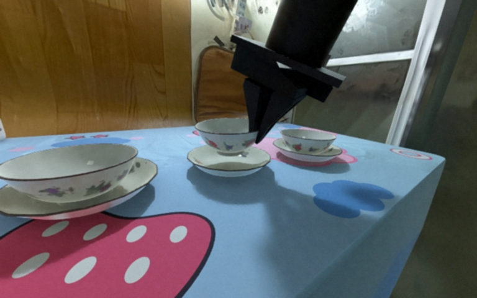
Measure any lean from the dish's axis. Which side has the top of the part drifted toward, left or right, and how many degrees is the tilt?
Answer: Left, 3°
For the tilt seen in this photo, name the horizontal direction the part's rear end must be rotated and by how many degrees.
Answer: Right, 3°
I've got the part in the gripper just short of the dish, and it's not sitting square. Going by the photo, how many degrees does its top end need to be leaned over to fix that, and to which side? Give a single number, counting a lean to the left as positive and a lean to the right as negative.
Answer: -3°
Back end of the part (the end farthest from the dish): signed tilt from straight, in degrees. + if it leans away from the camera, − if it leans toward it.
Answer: -4°
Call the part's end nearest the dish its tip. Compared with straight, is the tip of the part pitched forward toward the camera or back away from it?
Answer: The tip is pitched back away from the camera.
